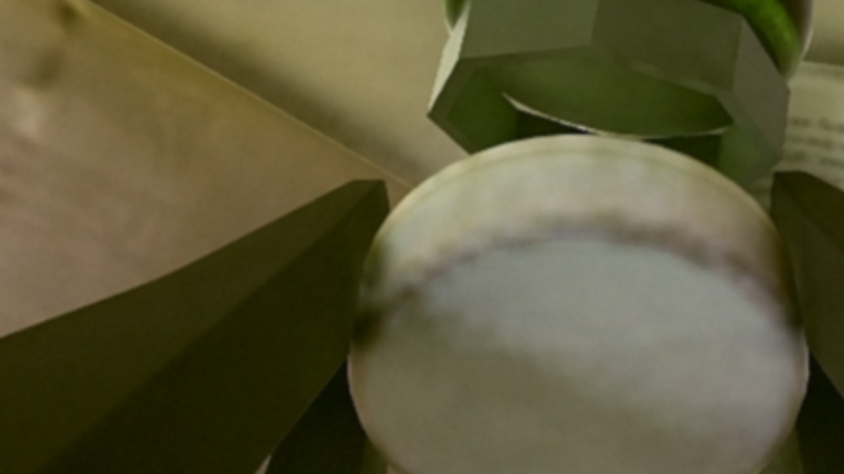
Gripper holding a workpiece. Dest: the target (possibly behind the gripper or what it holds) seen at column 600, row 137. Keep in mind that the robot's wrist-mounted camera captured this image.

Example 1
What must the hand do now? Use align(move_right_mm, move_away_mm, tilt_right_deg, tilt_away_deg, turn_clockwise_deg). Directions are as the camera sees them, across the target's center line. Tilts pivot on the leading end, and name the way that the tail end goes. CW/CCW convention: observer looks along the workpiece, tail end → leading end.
align(-0.6, -3.7, -7, 27, 0)
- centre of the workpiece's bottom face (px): [577, 306]
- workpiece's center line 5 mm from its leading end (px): [578, 355]
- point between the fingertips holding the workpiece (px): [580, 245]
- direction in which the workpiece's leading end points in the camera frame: [0.00, -0.60, 0.80]
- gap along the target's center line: 12.4 mm
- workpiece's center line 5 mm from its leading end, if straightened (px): [566, 370]
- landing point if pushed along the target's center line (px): [605, 159]
